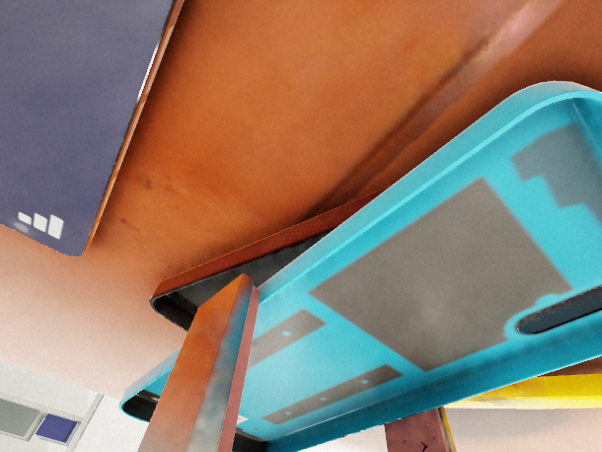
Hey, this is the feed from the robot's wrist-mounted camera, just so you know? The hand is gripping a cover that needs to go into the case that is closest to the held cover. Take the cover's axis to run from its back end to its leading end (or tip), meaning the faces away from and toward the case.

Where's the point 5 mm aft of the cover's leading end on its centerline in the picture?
[333, 366]

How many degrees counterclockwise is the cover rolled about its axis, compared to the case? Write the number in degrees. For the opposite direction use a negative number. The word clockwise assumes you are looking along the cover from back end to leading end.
11.4

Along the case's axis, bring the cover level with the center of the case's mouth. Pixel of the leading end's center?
[336, 312]

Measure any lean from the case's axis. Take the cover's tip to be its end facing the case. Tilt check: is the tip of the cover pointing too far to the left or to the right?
left

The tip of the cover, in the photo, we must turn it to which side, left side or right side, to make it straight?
right

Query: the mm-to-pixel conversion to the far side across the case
1.5

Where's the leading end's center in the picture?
[332, 351]

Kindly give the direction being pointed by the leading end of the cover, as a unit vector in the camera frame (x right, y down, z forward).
[0.06, -0.63, 0.78]

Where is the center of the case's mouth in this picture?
[359, 314]

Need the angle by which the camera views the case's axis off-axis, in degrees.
59.0°

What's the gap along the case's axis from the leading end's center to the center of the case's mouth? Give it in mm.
14.9 mm

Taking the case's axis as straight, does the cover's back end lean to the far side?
no

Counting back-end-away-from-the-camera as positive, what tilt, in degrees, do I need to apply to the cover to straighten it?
6.9 degrees

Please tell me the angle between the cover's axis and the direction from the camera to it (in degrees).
58.7°

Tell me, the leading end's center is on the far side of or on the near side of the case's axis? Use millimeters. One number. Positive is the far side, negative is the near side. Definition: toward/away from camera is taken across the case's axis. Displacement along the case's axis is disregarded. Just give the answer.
0.1

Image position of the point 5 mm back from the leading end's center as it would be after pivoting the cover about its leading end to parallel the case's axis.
[331, 366]
